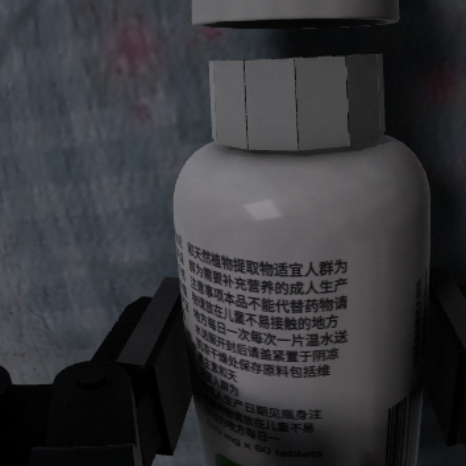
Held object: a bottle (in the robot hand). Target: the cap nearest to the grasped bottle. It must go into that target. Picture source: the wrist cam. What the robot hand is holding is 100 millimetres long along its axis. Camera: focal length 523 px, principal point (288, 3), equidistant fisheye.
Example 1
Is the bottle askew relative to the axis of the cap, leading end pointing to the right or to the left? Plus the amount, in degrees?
Left, 1.1°

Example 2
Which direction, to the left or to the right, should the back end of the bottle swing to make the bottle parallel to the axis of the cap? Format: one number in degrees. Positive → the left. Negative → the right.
1.1

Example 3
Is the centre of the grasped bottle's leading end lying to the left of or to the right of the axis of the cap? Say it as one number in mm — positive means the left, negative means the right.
0.1

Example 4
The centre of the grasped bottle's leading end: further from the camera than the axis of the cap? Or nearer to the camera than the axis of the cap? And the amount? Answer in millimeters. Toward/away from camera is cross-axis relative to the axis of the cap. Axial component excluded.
Hard to tell from this view: somewhere between 12.0 mm nearer and 8.0 mm further. A closer look or another angle would help.

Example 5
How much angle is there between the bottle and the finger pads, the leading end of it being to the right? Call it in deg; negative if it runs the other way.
0.5
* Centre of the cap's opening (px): (295, 24)
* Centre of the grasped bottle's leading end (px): (295, 57)
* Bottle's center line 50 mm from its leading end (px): (304, 303)
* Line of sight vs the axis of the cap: 87.2°
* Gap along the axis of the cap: 6.1 mm
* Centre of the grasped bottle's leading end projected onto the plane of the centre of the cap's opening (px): (294, 25)
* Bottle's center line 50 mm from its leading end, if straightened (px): (299, 302)
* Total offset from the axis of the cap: 2.0 mm
